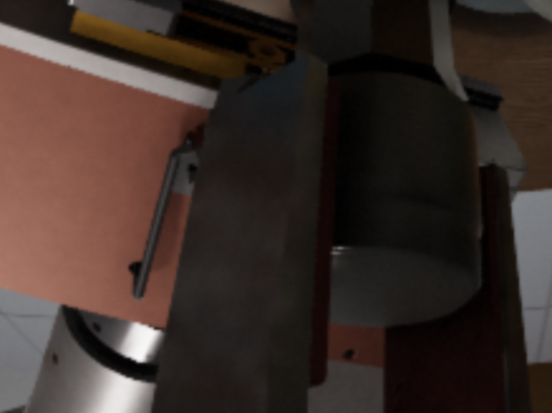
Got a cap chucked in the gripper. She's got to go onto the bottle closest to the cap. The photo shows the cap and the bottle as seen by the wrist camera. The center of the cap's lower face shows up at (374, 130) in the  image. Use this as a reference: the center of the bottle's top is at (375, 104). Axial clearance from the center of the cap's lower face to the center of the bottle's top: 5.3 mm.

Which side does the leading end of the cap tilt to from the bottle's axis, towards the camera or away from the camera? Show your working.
If it were straight, the cap would be seen about 55° from end-on
It's seen about 58° from end-on
Its tail end leans 58 - 55 = 3° away from the camera, so its leading end points towards the camera
=> towards
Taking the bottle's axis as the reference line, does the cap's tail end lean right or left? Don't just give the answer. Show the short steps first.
Leading end at (374, 130)
20 mm back along its center line: (372, 248)
If it were straight, that would be at (376, 245)
The difference has a component of 4.4 px left
At about 7.14 px/mm, that's 4.4 / 7.14 = 0.6 mm
Its tail end leans asin(0.6 / 20) = 2° that way, so its leading end points right
=> left
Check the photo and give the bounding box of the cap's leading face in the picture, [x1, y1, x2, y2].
[273, 71, 475, 179]
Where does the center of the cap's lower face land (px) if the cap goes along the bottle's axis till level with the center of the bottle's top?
(373, 103)
